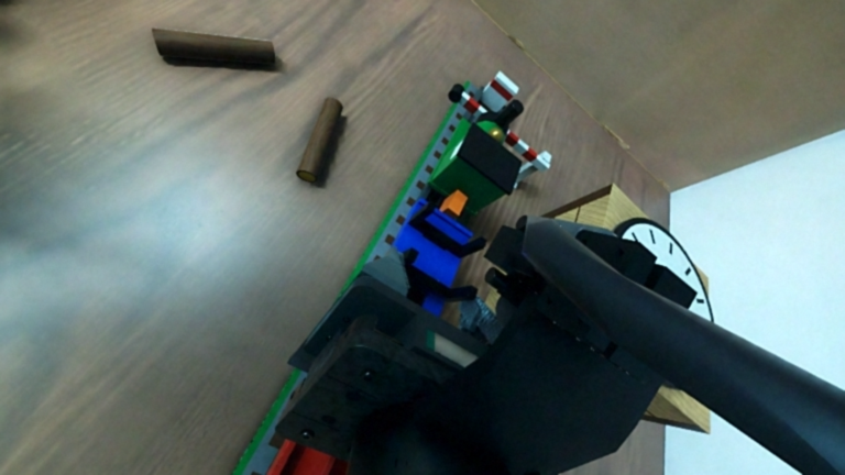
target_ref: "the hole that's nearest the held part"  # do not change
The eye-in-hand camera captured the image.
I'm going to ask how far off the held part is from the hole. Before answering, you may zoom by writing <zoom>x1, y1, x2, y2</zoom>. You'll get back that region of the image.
<zoom>360, 240, 480, 360</zoom>
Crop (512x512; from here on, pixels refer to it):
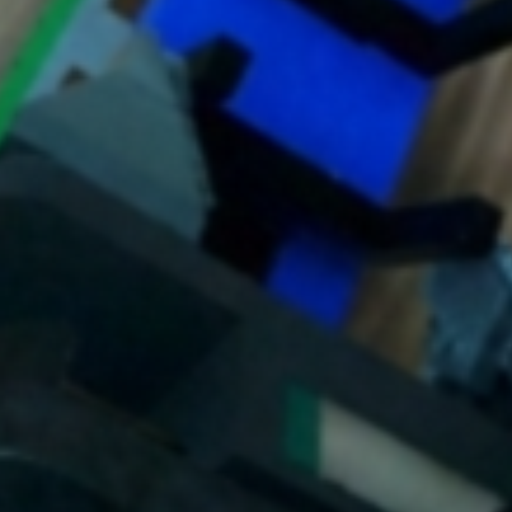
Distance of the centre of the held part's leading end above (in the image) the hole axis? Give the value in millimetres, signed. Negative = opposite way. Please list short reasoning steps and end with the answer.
Leading end at (238,179), hole at (221,229)
Gap along the axis ≈ 1.8 mm
Pushed straight in, it lands at (233,181)
Its miss has a component of 41.3 px up in the image
Scale that way ≈ 5.72 px/mm
Offset = 41.3 / 5.72 = 7.2 mm
Final answer: +7.2
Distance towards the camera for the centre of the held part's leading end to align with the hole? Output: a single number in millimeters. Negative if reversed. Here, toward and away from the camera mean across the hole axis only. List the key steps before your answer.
Leading end at (238,179), hole at (221,229)
Gap along the axis ≈ 1.8 mm
Pushed straight in, it lands at (233,181)
Its miss has a component of 27.4 px away from the camera
Scale that way ≈ 5.11 px/mm
Offset = 27.4 / 5.11 = 5.4 mm
Final answer: +5.4
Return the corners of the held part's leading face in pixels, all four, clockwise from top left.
(201,134), (290,187), (274,224), (184,171)
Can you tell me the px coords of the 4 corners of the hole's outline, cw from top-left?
(181,174), (281,234), (260,284), (157,224)
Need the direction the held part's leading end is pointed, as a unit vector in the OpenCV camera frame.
[-0.44, 0.24, 0.87]
